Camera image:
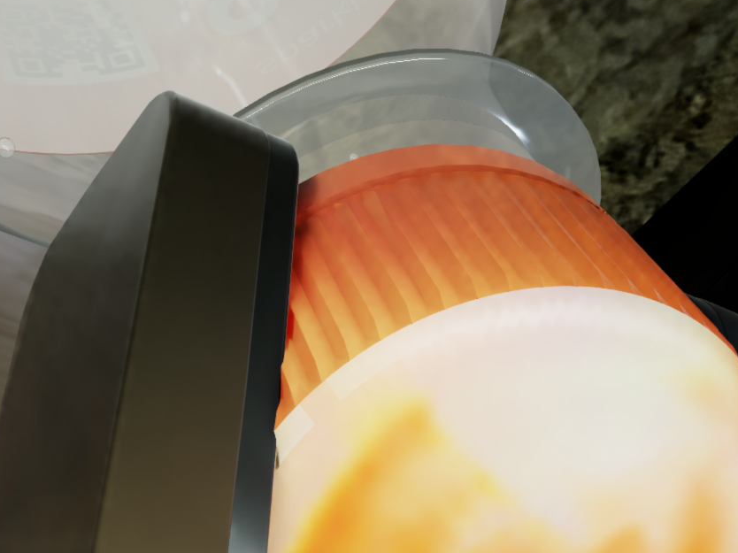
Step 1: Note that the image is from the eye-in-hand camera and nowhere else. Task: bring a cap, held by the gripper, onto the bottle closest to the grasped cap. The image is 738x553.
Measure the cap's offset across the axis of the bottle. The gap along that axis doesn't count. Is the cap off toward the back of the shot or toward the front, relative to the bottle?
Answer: Toward the front

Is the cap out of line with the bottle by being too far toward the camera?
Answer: Yes

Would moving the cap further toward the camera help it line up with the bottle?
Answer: No

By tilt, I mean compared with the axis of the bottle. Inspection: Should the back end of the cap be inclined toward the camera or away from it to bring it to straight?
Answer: The back end should be inclined 19° away from the camera.

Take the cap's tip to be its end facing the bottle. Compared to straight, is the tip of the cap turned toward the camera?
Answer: No

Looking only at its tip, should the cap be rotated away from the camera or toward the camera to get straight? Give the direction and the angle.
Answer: Toward the camera, 19°

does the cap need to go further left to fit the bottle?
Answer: no

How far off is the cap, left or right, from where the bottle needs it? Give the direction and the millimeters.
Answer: 0.8 mm left

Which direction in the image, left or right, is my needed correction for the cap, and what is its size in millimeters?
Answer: Right, 0.8 mm
